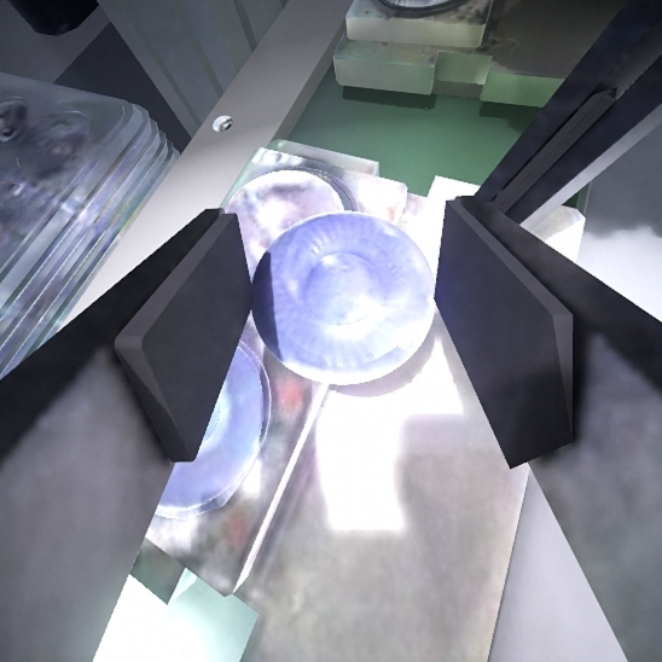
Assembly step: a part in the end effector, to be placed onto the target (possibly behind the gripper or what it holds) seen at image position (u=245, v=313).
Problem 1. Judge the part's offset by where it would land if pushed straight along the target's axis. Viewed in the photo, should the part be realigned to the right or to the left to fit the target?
Left

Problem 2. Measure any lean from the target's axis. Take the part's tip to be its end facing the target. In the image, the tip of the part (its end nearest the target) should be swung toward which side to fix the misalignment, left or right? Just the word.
right

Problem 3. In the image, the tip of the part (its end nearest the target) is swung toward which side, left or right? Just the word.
left

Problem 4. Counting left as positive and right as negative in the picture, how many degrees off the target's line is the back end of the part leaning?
-5°
